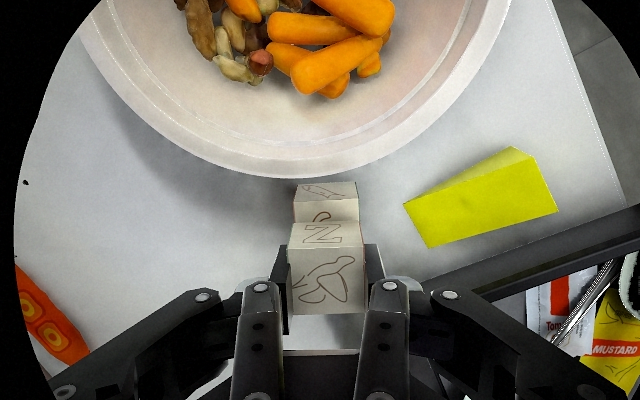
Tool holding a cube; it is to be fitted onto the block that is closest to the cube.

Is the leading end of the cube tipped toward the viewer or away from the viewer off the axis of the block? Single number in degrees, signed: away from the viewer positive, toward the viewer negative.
0
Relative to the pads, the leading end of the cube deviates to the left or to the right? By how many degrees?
1 degree left
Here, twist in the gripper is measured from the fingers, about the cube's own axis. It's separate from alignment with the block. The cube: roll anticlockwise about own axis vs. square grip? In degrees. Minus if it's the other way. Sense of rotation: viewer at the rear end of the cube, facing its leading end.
1
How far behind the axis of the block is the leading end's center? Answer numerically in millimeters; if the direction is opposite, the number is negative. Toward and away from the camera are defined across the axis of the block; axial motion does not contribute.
9.2
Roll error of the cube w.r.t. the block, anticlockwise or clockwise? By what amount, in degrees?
1 degree clockwise
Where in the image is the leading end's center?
(327, 251)
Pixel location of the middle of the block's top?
(327, 230)
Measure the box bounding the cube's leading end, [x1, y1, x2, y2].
[292, 219, 361, 281]
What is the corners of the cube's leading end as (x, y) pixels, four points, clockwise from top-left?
(292, 222), (359, 219), (361, 278), (297, 281)
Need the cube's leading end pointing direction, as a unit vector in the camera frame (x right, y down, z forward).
[0.02, -0.30, 0.95]
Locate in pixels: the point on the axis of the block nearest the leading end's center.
(327, 232)
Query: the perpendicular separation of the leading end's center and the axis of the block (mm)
9.2
